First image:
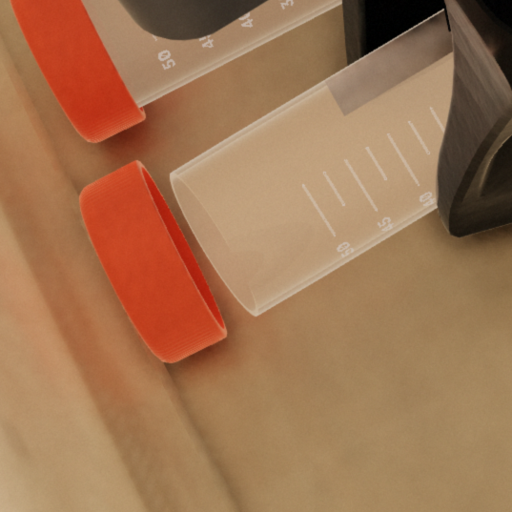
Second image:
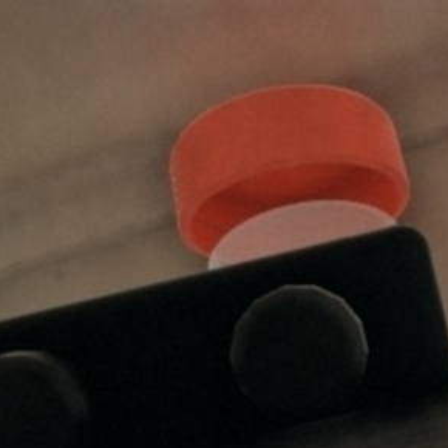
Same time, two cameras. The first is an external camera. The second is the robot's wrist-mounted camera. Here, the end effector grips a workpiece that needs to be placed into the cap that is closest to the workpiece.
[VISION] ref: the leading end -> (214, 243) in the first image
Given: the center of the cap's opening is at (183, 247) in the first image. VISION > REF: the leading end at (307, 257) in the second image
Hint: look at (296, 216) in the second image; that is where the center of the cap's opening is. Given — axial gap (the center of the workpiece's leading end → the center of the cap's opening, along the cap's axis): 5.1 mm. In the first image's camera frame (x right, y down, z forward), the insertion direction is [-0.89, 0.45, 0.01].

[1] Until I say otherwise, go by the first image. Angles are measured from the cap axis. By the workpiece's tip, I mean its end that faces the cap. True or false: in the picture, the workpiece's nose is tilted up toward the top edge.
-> False

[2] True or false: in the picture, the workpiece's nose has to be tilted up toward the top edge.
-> True

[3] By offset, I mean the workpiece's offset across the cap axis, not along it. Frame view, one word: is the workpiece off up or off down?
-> down

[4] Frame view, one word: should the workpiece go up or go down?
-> up

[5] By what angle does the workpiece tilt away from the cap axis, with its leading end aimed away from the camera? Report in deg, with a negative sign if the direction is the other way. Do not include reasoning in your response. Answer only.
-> 6

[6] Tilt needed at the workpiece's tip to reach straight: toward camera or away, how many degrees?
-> Toward, 6°

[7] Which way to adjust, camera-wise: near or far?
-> Near.

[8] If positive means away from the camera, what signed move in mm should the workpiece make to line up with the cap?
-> -3 mm
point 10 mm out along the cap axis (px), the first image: (233, 222)
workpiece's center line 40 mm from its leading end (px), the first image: (408, 127)
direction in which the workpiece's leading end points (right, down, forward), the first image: [-0.85, 0.51, 0.11]
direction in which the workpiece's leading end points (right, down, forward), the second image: [-0.21, -0.90, 0.38]
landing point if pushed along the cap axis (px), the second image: (301, 227)
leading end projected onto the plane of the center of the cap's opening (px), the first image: (189, 256)
